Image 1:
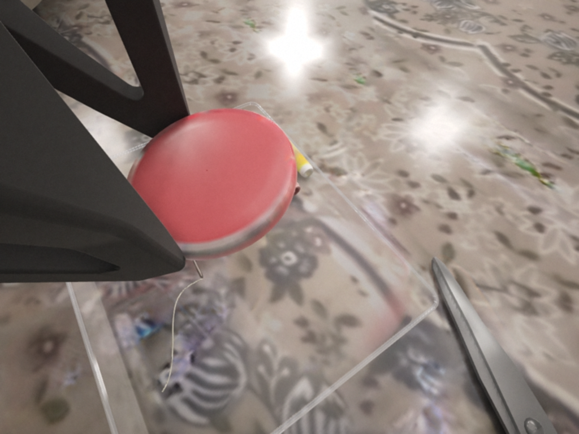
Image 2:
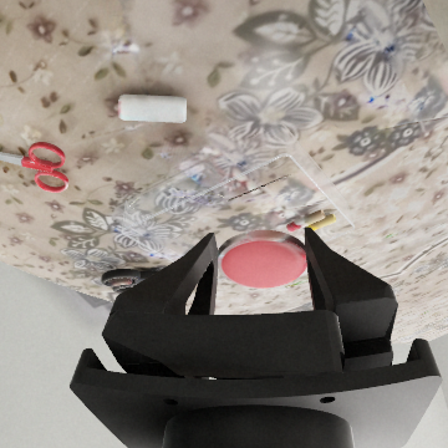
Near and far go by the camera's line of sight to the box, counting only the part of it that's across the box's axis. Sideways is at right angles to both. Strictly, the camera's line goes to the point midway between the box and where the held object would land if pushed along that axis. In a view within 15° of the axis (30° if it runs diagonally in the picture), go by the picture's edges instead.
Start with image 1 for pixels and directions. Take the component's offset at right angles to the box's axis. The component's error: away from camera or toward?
Away from the camera.
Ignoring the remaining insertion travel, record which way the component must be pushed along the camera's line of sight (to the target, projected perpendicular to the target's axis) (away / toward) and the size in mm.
Toward, 9.0 mm
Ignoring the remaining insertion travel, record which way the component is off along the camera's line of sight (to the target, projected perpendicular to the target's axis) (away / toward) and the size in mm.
Away, 9.0 mm
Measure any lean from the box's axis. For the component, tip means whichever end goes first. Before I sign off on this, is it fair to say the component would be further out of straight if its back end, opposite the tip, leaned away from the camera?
No
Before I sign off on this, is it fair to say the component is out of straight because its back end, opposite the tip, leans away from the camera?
No
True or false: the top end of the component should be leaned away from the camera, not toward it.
True
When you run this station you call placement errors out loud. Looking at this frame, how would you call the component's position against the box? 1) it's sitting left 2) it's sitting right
2
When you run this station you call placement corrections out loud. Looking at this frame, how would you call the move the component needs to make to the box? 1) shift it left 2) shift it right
1
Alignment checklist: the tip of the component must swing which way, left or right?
left
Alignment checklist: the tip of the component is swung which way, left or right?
right
